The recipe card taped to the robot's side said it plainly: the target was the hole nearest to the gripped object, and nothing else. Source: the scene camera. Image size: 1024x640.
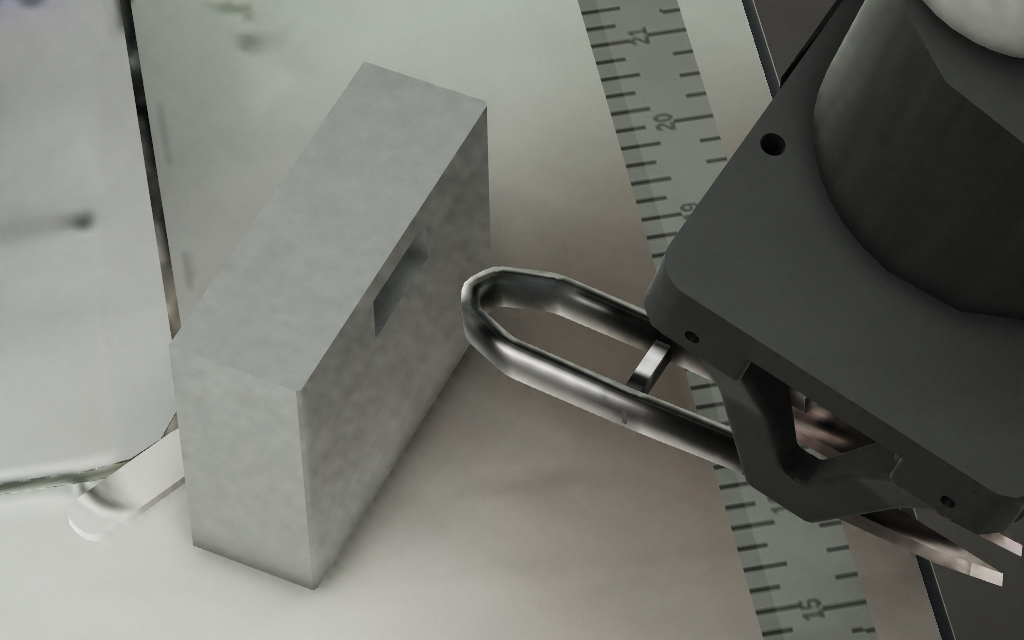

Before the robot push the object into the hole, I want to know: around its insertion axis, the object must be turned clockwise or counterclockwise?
Clockwise

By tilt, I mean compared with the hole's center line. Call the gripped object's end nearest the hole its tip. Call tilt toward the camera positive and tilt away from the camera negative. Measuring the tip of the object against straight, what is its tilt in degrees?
-4°

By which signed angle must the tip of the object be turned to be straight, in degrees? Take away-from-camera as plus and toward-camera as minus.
-4°

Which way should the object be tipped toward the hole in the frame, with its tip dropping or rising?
dropping

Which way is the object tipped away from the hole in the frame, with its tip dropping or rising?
rising

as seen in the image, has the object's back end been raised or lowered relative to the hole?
it's been lowered.

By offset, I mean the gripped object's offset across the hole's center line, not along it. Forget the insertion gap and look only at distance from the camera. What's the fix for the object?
Move it away from the camera.

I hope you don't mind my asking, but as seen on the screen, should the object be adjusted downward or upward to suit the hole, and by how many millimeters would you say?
Downward, 1.2 mm

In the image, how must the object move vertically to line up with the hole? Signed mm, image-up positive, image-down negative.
-1.2 mm
